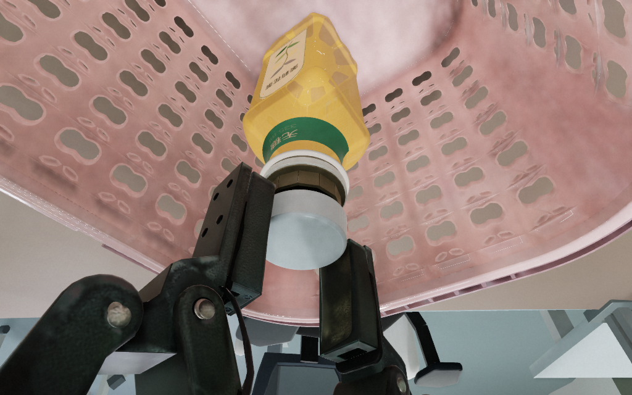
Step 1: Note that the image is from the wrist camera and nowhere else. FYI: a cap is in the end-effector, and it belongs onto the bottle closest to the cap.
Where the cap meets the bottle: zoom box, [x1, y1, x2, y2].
[230, 130, 360, 260]
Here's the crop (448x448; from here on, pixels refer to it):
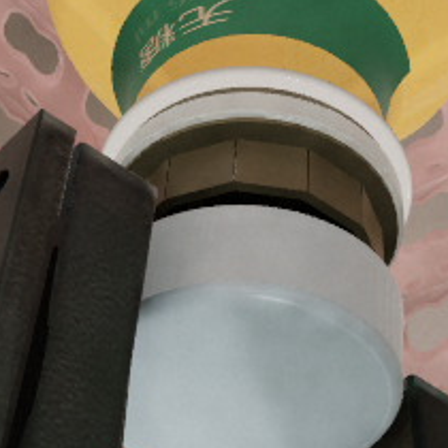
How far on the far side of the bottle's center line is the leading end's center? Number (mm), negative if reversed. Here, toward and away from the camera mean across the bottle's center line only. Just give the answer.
3.1
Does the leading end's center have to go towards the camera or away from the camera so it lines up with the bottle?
towards
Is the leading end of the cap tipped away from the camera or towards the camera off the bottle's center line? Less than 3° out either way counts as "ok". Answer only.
ok
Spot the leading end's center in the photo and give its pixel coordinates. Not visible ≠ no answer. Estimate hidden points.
(246, 315)
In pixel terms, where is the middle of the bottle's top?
(250, 280)
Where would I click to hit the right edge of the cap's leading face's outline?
(402, 323)
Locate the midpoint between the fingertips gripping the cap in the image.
(242, 306)
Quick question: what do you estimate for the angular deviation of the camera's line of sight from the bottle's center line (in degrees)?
47°
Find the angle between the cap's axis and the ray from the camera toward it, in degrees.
50°
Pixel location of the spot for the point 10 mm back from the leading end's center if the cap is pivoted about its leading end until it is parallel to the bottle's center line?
(243, 379)
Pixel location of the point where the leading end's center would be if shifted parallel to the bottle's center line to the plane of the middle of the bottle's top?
(248, 297)
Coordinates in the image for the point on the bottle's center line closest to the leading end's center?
(249, 299)
